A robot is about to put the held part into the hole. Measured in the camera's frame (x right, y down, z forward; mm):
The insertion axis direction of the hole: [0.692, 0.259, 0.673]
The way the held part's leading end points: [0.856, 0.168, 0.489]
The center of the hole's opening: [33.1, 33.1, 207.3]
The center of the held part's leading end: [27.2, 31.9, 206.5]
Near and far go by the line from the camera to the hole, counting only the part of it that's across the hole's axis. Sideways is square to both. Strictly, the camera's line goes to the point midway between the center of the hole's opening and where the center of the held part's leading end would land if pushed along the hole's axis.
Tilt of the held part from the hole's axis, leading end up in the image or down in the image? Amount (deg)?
up, 6.2°
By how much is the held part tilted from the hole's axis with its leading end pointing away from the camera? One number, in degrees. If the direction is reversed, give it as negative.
-13.8
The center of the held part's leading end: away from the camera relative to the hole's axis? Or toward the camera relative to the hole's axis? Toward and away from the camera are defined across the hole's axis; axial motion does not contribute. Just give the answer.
away
